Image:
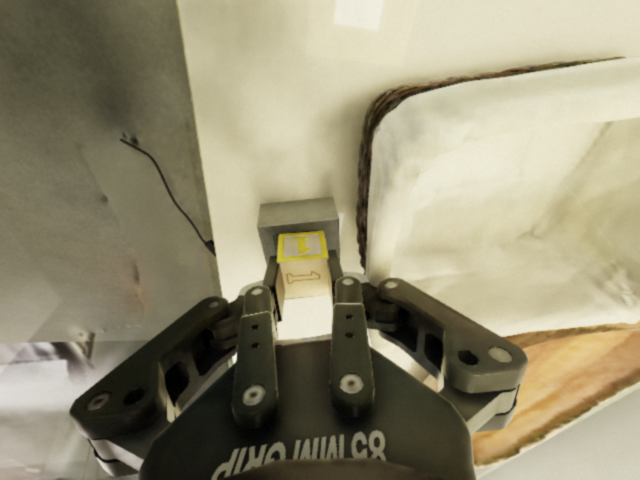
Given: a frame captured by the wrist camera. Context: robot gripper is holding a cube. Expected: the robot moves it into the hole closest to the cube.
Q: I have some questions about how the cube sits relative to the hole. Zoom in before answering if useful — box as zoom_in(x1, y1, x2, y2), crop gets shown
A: zoom_in(260, 190, 360, 290)
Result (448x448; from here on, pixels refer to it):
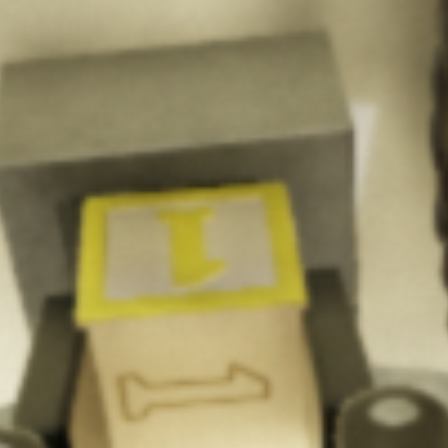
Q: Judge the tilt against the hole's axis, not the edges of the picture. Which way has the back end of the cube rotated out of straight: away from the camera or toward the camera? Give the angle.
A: Toward the camera, 4.2°
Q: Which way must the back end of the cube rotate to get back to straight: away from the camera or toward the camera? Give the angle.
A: Away from the camera, 4.2°
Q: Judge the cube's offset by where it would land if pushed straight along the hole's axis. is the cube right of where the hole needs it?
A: yes
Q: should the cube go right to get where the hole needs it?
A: no
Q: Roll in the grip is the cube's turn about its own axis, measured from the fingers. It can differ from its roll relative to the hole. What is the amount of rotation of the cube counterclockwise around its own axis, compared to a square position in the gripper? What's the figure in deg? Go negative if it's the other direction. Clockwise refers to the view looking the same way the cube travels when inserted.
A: -1.3
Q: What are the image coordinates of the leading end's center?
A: [192, 270]
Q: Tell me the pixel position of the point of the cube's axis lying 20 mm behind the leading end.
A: [195, 353]
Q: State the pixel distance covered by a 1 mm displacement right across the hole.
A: 6.4
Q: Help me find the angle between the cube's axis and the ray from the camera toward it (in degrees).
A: 35.8
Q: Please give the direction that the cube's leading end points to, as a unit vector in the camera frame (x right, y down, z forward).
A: [-0.08, -0.55, 0.83]
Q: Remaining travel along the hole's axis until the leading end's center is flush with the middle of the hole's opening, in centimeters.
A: 0.29 cm
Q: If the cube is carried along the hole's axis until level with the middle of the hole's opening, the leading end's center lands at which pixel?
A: [191, 258]
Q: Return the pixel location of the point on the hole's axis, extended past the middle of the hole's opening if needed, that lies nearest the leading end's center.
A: [170, 280]
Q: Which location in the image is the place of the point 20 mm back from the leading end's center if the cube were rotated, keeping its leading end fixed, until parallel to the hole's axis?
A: [198, 361]
